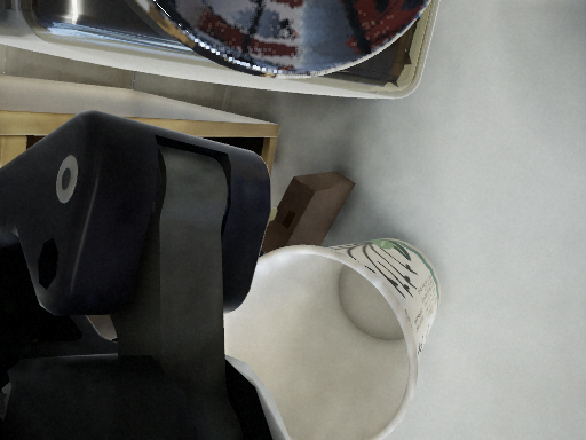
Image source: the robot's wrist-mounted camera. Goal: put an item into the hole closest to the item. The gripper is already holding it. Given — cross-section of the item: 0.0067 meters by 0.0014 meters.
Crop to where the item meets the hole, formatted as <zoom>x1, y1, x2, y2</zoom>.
<zoom>200, 160, 320, 280</zoom>
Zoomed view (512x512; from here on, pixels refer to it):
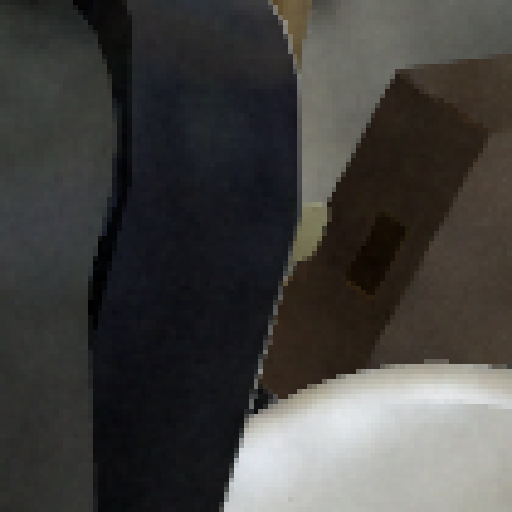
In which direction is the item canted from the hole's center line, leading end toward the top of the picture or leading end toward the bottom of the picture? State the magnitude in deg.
Unclear from this view: somewhere between 35° up and 9° down. A closer look or another angle would help.
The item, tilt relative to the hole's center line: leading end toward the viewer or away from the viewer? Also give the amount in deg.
Can't tell exactly from this view: somewhere between 9° toward and 36° away. I'd look again from closer, or from another side.
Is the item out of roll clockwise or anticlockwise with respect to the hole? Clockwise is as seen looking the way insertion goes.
Anticlockwise
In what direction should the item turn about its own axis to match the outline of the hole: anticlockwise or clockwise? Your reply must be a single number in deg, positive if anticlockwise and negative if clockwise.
-10
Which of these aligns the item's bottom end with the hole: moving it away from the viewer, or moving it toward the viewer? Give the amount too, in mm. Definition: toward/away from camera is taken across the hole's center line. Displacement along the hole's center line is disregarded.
Toward, 2 mm
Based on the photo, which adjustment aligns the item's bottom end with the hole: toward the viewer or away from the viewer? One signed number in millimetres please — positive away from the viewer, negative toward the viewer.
-2
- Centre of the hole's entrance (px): (376, 254)
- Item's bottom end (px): (319, 227)
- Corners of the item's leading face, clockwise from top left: (322, 199), (332, 204), (315, 255), (305, 251)
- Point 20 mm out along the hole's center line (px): (298, 276)
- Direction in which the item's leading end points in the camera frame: [0.44, -0.12, 0.89]
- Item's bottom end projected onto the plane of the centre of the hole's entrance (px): (352, 219)
